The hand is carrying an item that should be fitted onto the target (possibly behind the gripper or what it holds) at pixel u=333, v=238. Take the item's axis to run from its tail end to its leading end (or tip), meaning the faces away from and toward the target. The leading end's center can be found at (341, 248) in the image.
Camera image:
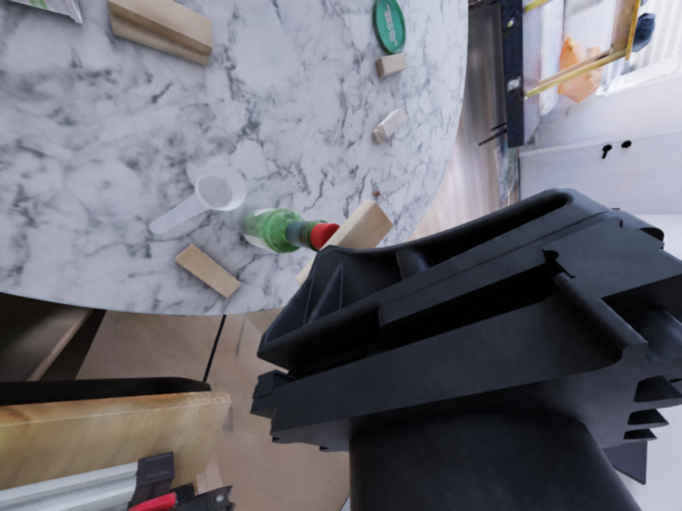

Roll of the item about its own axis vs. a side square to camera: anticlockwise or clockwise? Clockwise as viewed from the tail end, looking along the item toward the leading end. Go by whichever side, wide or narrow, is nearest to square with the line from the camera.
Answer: Clockwise
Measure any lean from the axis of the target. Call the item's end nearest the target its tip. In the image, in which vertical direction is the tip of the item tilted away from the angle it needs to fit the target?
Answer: Up
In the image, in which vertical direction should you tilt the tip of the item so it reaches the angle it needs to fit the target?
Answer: Down
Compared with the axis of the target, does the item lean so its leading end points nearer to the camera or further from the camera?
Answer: Further
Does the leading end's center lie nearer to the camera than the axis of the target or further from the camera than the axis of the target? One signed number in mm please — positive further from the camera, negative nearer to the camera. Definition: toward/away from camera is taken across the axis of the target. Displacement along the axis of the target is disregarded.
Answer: -0.6
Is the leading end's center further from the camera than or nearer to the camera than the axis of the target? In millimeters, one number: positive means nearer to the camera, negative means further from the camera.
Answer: 0.6
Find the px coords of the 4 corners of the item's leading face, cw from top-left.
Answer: (364, 199), (382, 222), (318, 296), (294, 278)
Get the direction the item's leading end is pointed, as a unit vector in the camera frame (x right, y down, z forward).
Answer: [-0.44, -0.29, 0.85]
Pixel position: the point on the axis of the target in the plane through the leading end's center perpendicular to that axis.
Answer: (343, 239)
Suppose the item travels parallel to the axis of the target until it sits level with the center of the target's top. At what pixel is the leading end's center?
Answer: (331, 246)
